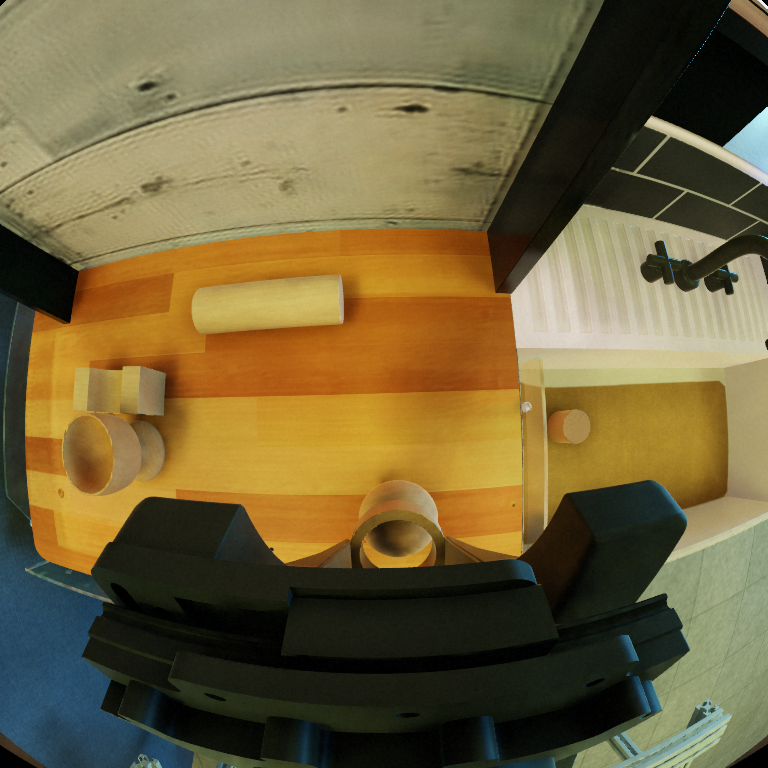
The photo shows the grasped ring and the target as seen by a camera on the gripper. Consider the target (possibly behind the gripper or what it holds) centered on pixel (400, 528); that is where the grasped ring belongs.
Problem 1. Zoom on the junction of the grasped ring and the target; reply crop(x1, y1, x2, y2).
crop(330, 460, 470, 600)
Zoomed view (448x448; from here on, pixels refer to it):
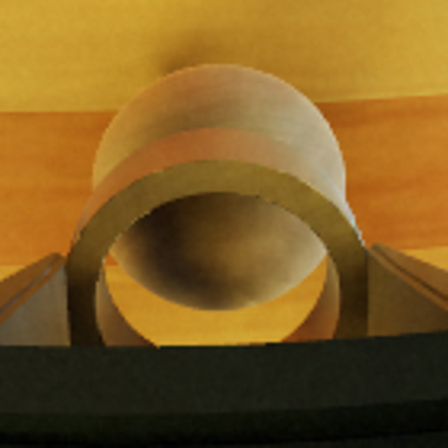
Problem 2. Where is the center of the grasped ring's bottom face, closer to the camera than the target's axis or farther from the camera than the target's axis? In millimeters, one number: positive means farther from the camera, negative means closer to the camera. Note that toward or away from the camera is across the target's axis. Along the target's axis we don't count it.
5.1
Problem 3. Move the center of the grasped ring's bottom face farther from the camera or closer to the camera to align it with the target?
closer
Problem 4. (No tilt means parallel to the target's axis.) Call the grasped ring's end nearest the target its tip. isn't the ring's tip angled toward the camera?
yes
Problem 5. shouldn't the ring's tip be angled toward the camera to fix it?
no
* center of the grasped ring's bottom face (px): (216,262)
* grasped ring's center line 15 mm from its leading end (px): (217,303)
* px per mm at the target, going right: 6.9
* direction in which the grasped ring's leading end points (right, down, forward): [0.02, 0.04, 1.00]
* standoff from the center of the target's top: 3.2 mm
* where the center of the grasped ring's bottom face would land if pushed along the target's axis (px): (214,255)
